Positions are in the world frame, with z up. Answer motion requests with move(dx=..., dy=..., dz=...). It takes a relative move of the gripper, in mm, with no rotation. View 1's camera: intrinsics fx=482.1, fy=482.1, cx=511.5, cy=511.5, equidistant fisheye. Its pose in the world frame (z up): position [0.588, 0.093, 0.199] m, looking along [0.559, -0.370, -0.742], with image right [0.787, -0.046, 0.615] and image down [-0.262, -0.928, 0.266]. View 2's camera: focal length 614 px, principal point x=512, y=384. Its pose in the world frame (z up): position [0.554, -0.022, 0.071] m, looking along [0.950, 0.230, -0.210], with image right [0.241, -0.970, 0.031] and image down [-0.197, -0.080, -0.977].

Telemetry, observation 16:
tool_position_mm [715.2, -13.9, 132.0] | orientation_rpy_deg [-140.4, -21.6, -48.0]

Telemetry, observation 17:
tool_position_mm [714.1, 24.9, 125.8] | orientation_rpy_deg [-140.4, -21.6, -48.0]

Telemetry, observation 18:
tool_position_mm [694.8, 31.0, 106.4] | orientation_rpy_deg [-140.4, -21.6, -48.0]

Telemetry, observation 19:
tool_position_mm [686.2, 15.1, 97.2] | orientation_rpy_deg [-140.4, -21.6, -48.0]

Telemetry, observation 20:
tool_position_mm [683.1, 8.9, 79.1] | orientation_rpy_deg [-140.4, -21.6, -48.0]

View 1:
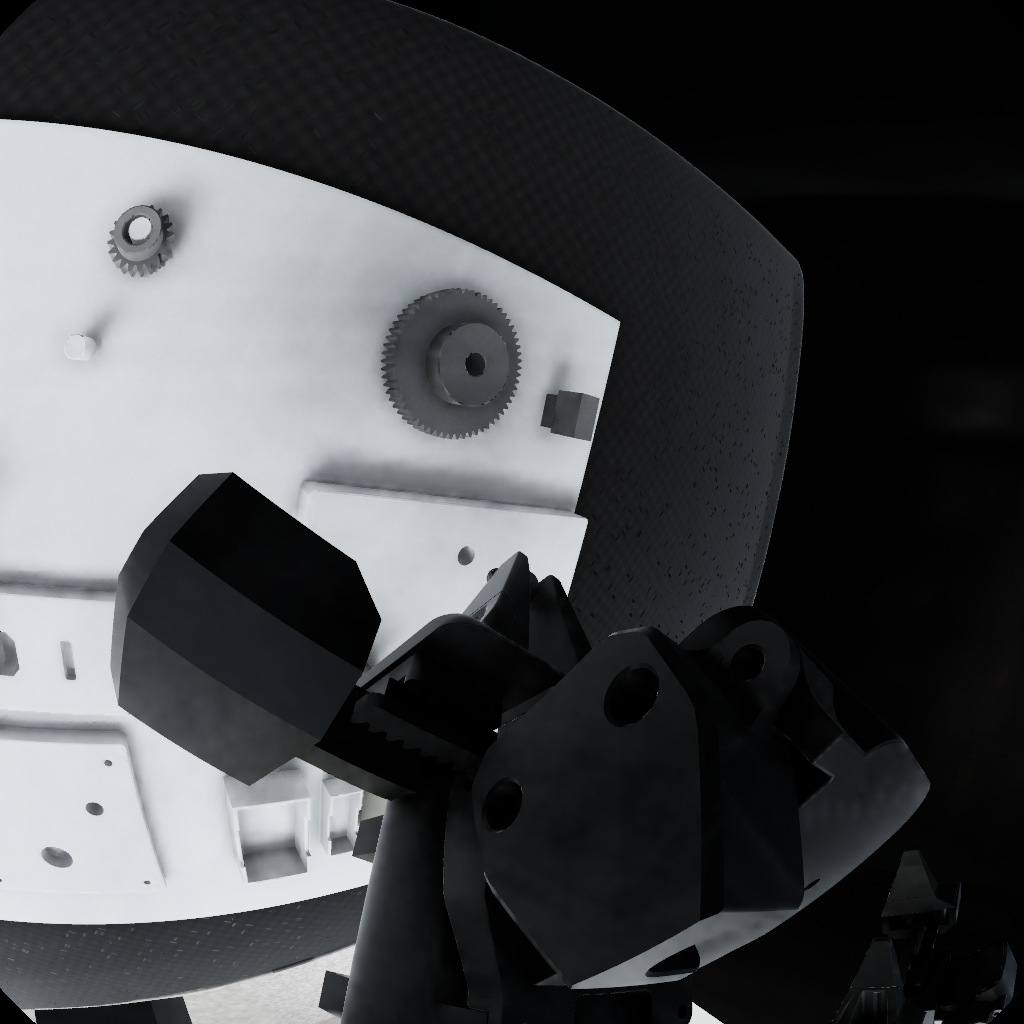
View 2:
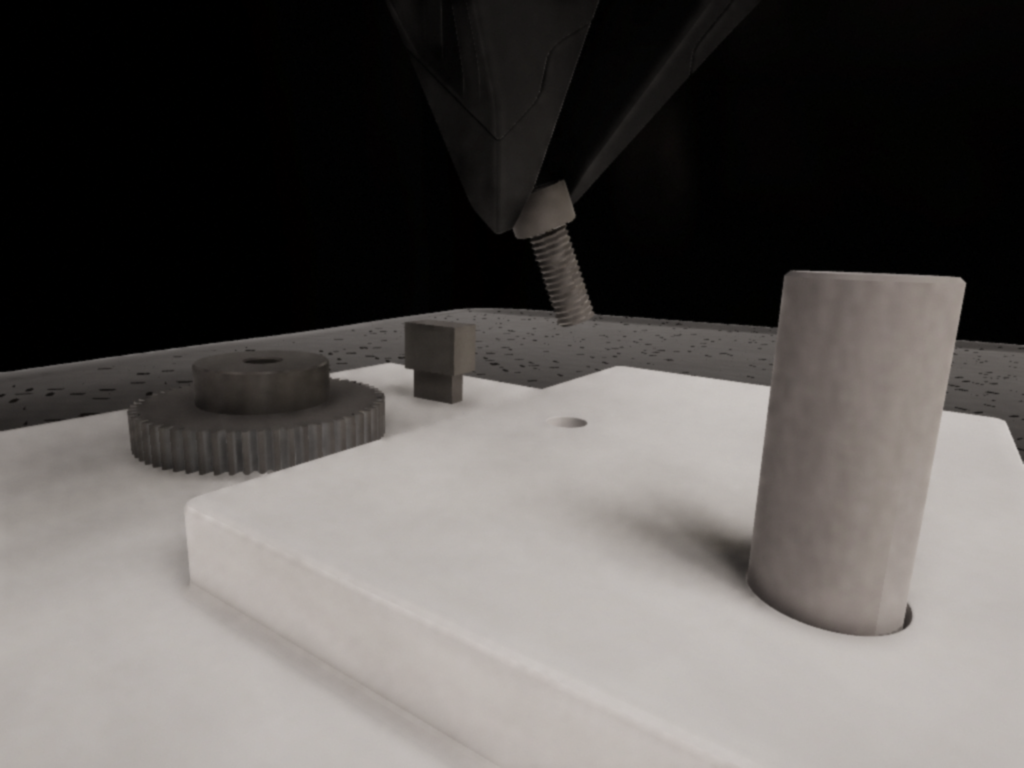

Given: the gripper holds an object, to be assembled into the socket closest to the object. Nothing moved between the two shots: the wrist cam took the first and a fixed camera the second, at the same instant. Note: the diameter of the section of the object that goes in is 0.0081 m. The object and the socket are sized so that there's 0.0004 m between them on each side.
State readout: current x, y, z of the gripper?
[683.1, 8.9, 79.1]
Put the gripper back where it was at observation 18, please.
move(dx=11.7, dy=22.1, dz=27.3)
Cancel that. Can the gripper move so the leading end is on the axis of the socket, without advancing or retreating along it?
move(dx=1.1, dy=1.1, dz=0.0)
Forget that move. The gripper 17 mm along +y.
move(dx=0.0, dy=17.0, dz=0.0)
